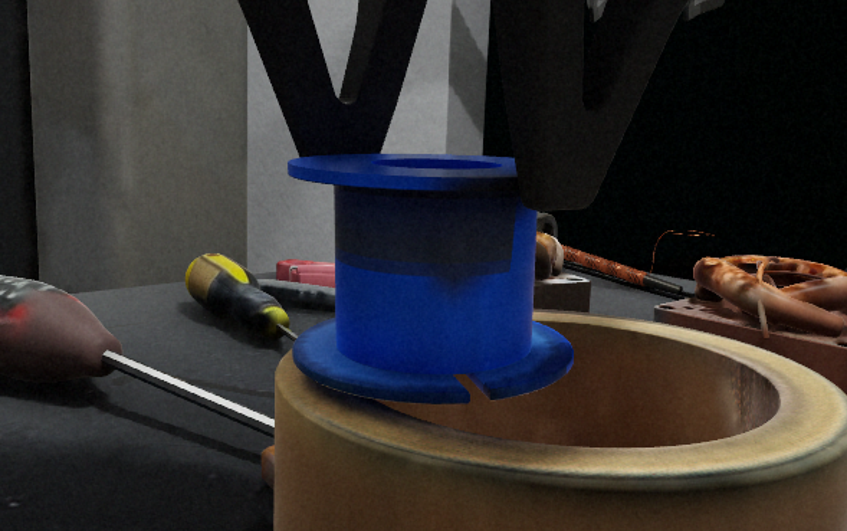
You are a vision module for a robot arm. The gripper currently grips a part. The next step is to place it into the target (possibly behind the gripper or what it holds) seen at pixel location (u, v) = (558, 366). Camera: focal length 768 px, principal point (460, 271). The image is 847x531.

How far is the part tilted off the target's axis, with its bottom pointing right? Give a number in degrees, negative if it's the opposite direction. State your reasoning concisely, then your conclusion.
Bottom at (434, 352)
30 mm back along its center line: (437, 186)
If it were straight, that would be at (441, 186)
The difference has a component of 3.1 px left
At about 5.72 px/mm, that's 3.1 / 5.72 = 0.5 mm
Its back end leans asin(0.5 / 30) = 1° that way, so its bottom points right
Final answer: 1
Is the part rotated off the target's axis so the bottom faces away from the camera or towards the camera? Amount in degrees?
away, 3 degrees
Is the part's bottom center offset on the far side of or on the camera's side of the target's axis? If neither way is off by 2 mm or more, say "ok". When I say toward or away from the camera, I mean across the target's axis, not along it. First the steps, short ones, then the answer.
Bottom at (434, 352), target at (558, 366)
Gap along the axis ≈ 3.6 mm
Pushed straight in, it lands at (433, 371)
Its miss has a component of 12.8 px towards the camera
Scale that way ≈ 1.55 px/mm
Offset = 12.8 / 1.55 = 8.3 mm
Final answer: camera's side
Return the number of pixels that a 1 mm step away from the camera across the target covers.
1.5
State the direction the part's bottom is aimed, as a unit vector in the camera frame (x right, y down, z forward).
[-0.03, 0.98, 0.21]
